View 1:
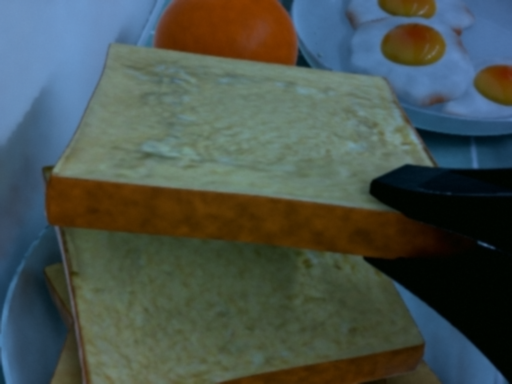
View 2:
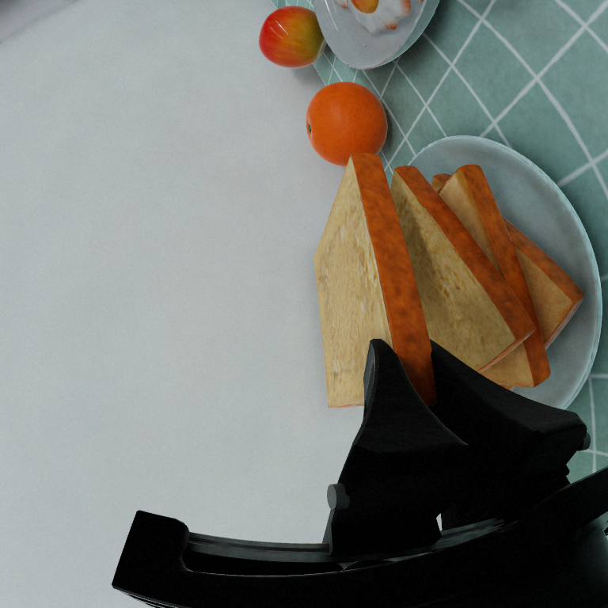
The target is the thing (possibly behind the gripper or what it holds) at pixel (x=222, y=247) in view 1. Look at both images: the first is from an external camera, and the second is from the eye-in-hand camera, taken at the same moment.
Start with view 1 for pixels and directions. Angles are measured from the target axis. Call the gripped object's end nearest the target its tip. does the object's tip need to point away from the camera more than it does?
yes
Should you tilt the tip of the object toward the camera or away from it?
away
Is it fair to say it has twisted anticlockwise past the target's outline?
No
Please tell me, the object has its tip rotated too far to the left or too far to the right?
Too far to the left.
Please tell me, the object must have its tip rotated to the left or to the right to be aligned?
To the right.
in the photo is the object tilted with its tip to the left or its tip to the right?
left
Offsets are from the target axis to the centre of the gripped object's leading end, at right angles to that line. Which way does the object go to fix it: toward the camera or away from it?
Toward the camera, 9.3 mm.
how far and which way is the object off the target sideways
7.6 mm right
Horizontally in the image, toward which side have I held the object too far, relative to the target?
The right.
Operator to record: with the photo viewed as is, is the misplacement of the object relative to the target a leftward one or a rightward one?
Rightward
